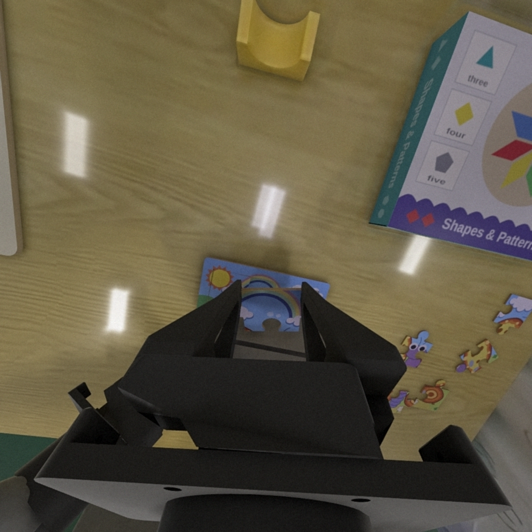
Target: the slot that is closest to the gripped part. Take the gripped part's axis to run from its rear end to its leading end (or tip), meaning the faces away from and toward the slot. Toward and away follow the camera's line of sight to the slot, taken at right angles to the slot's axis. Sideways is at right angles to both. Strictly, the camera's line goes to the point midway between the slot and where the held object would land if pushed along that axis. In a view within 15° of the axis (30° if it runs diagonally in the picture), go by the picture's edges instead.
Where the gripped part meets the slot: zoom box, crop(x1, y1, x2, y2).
crop(190, 250, 360, 420)
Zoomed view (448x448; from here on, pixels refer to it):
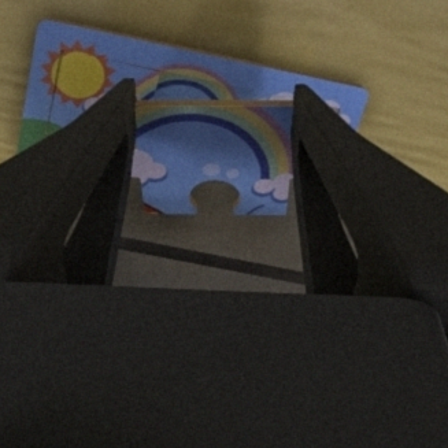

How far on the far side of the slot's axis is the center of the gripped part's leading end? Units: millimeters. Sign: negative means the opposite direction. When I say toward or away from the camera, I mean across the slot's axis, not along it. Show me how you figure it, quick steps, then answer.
Leading end at (215, 211), slot at (203, 259)
Gap along the axis ≈ 14.0 mm
Pushed straight in, it lands at (203, 240)
Its miss has a component of 16.7 px away from the camera
Scale that way ≈ 2.67 px/mm
Offset = 16.7 / 2.67 = 6.3 mm
Answer: +6.3
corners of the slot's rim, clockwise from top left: (84, 229), (317, 274), (319, 287), (81, 242)
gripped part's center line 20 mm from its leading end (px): (214, 164)
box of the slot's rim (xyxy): [81, 229, 319, 287]
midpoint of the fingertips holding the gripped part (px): (214, 99)
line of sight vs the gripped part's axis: 40°
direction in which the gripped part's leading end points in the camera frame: [0.03, 0.84, 0.55]
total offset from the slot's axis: 6.8 mm
